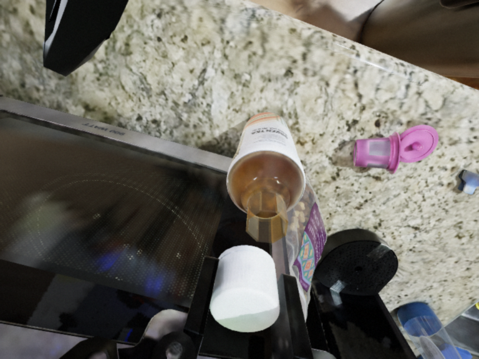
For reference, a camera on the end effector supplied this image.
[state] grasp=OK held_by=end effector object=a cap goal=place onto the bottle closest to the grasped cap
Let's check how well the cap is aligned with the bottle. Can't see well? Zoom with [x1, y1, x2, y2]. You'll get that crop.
[180, 180, 330, 330]
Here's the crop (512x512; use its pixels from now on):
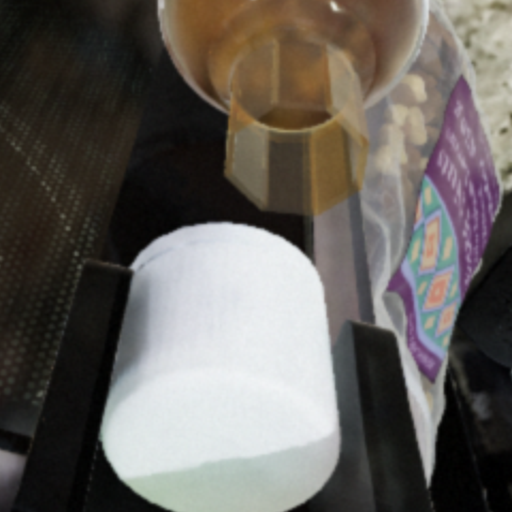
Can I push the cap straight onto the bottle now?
Not yet. Shift the cap 10.9 mm to the right and 8.9 mm toward the viewer. Then guide it straight on.
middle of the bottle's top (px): (295, 160)
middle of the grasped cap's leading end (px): (222, 296)
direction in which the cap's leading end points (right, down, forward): [0.09, -0.46, 0.89]
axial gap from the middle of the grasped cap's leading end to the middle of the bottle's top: 22.6 mm
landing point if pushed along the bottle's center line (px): (232, 196)
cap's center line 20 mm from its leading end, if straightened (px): (211, 419)
